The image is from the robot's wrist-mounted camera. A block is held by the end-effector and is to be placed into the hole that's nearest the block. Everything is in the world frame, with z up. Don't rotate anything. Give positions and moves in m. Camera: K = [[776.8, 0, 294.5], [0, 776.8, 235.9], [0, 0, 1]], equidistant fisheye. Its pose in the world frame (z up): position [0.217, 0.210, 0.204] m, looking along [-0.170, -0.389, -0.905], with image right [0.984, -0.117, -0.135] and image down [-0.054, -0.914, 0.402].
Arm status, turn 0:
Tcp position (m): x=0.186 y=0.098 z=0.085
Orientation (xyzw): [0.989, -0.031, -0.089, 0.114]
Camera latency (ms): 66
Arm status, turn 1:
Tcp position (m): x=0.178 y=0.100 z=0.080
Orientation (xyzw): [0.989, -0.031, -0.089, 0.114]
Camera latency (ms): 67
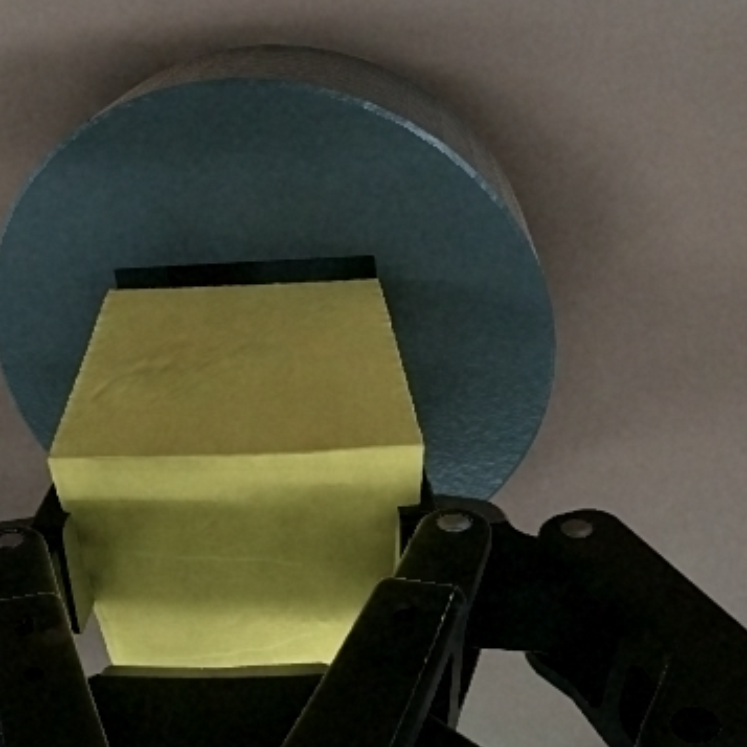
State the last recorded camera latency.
67 ms
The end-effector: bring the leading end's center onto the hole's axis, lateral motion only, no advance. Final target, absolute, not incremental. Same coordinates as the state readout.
x=0.178 y=0.100 z=0.080
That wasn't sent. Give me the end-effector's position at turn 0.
x=0.186 y=0.098 z=0.085
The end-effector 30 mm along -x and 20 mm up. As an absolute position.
x=0.148 y=0.100 z=0.100
